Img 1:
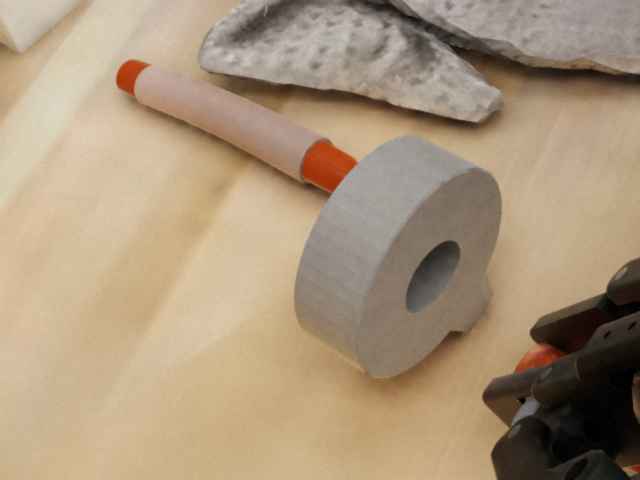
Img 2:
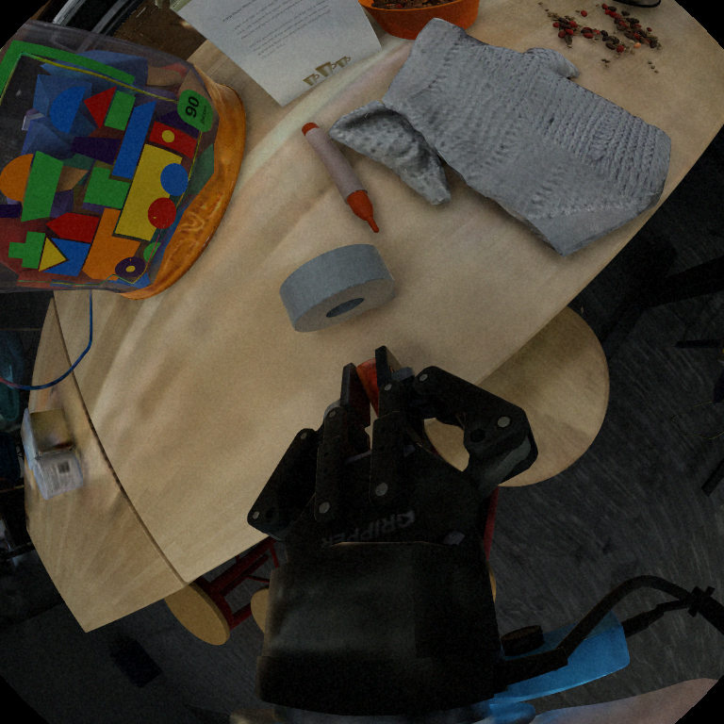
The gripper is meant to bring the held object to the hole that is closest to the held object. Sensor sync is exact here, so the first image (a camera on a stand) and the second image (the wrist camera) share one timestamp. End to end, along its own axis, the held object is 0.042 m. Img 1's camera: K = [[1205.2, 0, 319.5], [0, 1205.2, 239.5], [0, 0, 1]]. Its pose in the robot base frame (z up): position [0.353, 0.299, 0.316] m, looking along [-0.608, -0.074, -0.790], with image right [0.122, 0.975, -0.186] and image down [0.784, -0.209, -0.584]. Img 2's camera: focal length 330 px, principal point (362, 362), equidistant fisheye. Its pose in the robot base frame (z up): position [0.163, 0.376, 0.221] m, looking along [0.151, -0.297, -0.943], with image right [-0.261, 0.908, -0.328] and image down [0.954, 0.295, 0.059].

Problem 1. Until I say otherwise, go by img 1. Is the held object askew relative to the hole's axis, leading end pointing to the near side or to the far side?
Far side

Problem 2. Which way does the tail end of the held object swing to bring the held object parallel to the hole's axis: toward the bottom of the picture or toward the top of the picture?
Down

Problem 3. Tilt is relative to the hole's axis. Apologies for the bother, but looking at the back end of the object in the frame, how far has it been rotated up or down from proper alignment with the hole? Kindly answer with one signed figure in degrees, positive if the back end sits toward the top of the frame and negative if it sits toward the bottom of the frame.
+3°

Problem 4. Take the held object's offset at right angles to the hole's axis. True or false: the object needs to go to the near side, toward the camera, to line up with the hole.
True

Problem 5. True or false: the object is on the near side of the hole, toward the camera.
False
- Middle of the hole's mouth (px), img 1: (433, 276)
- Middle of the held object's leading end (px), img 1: (528, 372)
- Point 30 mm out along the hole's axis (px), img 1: (524, 328)
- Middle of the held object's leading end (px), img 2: (370, 361)
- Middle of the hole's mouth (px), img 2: (345, 307)
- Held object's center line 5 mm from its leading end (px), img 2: (373, 369)
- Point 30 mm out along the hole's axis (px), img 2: (367, 354)
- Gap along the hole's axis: 33.5 mm
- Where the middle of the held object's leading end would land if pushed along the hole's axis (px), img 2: (347, 312)
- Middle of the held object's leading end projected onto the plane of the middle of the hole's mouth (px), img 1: (429, 313)

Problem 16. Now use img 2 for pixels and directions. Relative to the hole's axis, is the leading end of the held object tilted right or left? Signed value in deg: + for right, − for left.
1
